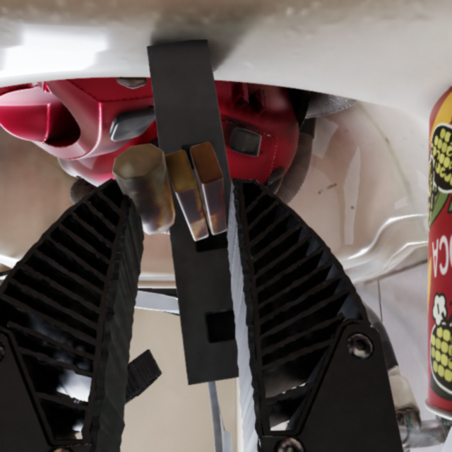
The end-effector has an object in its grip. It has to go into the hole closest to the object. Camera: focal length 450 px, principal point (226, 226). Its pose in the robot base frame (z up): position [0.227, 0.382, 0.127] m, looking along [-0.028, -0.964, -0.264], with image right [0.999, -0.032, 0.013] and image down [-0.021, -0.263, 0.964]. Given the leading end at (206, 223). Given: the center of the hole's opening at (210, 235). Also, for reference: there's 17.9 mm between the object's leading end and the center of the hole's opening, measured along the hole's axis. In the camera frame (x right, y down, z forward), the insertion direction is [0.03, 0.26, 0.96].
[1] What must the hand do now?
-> Turn the object 10 degrees clockwise, as seen from its rear end. Then guide it straight in.

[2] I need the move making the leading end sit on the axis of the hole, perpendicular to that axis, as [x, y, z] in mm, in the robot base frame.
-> [0.2, 0.0, -0.1]

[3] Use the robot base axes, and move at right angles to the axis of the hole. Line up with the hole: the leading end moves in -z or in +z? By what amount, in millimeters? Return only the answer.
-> 0 mm

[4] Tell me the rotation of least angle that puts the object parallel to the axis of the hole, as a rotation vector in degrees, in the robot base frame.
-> [-1, 0, 1]

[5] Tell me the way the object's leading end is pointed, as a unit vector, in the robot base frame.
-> [-0.02, -1.00, -0.01]

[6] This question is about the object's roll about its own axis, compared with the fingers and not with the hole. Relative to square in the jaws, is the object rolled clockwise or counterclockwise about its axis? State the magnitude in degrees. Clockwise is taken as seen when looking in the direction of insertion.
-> Counterclockwise, 18 degrees
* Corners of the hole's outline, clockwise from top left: (191, 224), (225, 219), (229, 247), (195, 252)
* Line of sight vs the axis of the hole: 15 degrees
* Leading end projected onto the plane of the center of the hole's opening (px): (210, 236)
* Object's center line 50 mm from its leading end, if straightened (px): (191, 168)
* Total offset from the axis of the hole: 0 mm
